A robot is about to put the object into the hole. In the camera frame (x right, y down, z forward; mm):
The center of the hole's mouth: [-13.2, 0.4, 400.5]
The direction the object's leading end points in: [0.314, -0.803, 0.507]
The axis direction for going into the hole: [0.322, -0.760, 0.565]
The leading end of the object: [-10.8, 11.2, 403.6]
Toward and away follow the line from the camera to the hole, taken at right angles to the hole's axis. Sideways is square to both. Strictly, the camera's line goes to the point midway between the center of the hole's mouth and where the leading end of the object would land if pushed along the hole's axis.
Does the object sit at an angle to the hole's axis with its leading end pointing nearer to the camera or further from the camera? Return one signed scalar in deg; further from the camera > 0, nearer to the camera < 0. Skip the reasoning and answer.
-4
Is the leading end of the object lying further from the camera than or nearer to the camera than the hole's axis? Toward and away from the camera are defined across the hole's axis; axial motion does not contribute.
further
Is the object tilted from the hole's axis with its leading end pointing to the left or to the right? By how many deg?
left, 2 degrees
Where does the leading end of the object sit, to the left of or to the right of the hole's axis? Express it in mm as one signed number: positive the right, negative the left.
+7
